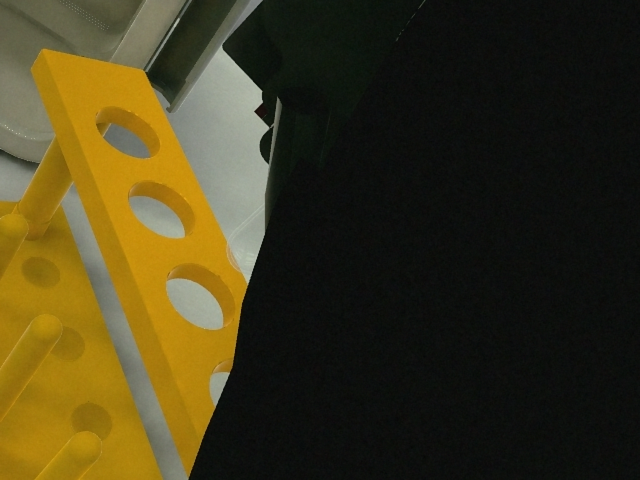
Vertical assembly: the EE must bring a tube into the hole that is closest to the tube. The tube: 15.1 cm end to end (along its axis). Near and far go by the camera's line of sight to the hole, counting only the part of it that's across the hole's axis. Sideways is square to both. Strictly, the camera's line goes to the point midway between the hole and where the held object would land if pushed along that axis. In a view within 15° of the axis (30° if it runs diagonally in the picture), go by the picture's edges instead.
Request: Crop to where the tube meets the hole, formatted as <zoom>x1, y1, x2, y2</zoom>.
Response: <zoom>140, 190, 310, 360</zoom>
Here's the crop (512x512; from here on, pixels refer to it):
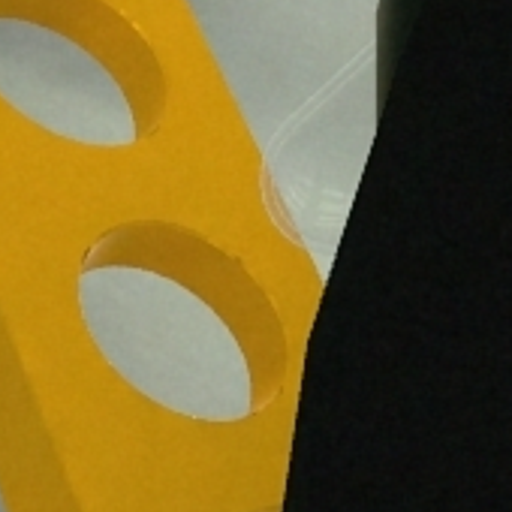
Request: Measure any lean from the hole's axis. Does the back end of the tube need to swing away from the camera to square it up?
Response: No
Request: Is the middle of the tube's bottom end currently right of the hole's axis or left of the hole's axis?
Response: Right
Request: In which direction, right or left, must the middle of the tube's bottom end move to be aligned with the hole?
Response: Left
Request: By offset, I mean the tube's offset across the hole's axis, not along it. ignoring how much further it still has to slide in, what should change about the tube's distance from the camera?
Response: make it closer
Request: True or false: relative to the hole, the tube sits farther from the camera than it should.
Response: True
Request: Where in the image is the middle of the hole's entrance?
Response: (188, 317)
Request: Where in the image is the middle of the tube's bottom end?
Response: (285, 227)
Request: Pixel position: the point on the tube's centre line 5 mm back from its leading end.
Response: (322, 194)
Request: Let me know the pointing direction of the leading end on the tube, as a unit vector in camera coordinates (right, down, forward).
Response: [-0.72, 0.63, 0.28]
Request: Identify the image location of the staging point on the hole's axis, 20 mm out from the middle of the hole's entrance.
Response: (298, 192)
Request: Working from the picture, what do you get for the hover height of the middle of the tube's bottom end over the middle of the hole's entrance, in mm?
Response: 9.8
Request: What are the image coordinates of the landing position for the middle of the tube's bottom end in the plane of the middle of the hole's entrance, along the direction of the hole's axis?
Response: (233, 286)
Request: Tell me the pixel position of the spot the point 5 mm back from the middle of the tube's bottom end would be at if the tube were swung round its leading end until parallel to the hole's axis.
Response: (313, 196)
